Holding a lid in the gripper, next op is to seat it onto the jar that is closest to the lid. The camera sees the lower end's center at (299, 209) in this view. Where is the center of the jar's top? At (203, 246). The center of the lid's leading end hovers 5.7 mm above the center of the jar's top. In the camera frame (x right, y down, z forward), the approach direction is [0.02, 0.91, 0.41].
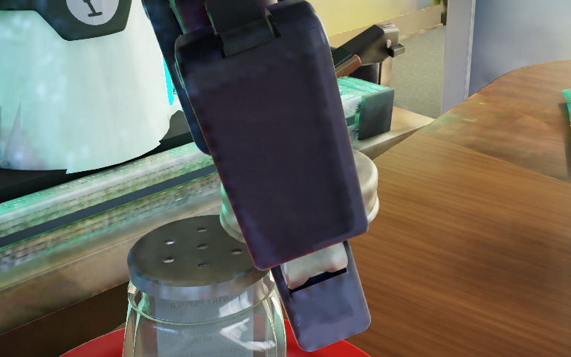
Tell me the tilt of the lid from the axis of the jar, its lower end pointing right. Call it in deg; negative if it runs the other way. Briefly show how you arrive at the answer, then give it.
Lower end at (299, 209)
10 mm back along its center line: (298, 179)
If it were straight, that would be at (299, 178)
The difference has a component of 1.0 px left
At about 3.48 px/mm, that's 1.0 / 3.48 = 0.3 mm
Its top leans asin(0.3 / 10) = 2° that way, so its lower end points right
=> 2

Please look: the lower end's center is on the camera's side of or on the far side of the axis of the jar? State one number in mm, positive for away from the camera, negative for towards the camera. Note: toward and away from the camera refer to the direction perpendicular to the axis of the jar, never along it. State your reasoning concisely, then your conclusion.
Lower end at (299, 209), jar at (203, 246)
Gap along the axis ≈ 5.7 mm
Pushed straight on, it lands at (300, 227)
Its miss has a component of 13.9 px away from the camera
Scale that way ≈ 1.63 px/mm
Offset = 13.9 / 1.63 = 8.5 mm
=> 8.5

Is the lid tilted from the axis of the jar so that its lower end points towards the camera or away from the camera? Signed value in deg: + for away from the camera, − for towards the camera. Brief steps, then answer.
If it were straight, the lid would be seen about 64° from end-on
It's seen about 62° from end-on
Its top leans 64 - 62 = 2° towards the camera, so its lower end points away from the camera
=> 2

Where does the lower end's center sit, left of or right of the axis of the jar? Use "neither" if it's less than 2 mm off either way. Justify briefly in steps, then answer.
Lower end at (299, 209), jar at (203, 246)
Gap along the axis ≈ 5.7 mm
Pushed straight on, it lands at (300, 227)
Its miss has a component of 97.9 px right
Scale that way ≈ 3.46 px/mm
Offset = 97.9 / 3.46 = 28.3 mm
=> right
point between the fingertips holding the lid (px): (316, 292)
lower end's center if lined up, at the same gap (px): (201, 228)
